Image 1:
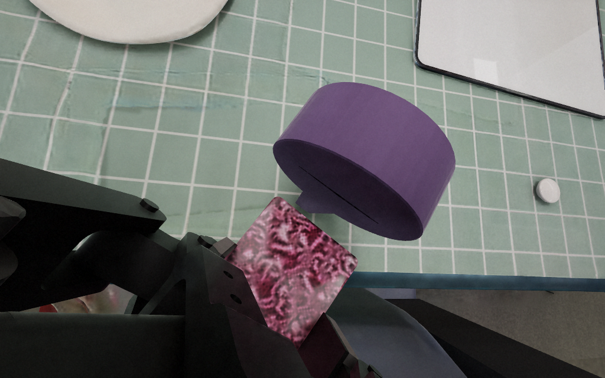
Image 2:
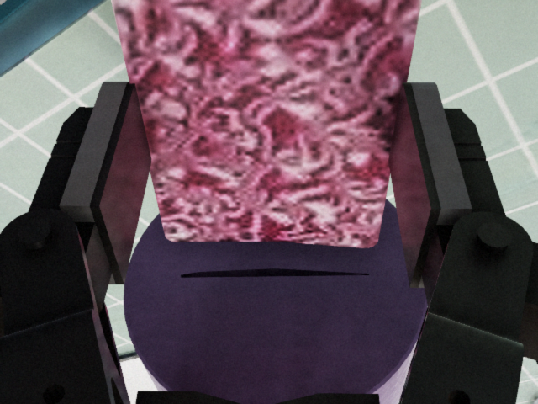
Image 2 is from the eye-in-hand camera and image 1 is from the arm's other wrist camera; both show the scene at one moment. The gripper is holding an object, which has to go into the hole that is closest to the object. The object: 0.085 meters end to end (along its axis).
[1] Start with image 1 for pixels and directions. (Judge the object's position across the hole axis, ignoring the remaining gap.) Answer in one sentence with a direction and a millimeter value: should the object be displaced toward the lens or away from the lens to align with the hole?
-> It should be displaced 5 mm away from the lens.
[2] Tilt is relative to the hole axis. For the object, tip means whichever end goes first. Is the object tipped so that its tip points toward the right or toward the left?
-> Its tip points toward the right.
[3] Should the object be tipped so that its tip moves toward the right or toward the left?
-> Its tip should move toward the left.
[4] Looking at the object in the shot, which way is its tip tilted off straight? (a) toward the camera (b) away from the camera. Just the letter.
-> a
